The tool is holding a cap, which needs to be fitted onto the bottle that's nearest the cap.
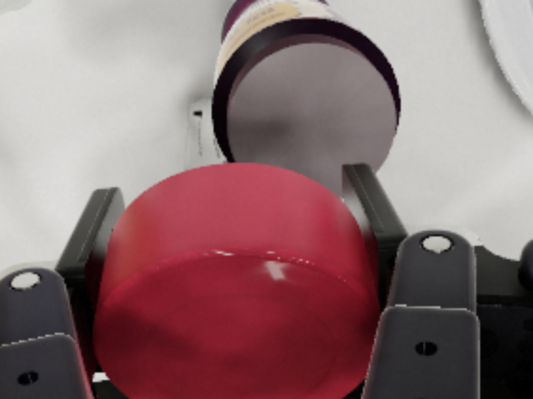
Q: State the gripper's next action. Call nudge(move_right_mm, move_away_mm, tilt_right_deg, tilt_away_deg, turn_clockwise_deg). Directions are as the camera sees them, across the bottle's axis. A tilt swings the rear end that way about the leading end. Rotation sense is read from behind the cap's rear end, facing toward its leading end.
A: nudge(21.2, -10.1, 1, -11, 0)
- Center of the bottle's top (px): [313, 127]
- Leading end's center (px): [236, 267]
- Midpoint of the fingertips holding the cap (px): [235, 213]
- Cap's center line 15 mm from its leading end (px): [238, 327]
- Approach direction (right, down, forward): [-0.01, -0.38, 0.92]
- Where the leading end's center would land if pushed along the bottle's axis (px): [235, 178]
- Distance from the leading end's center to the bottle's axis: 23.5 mm
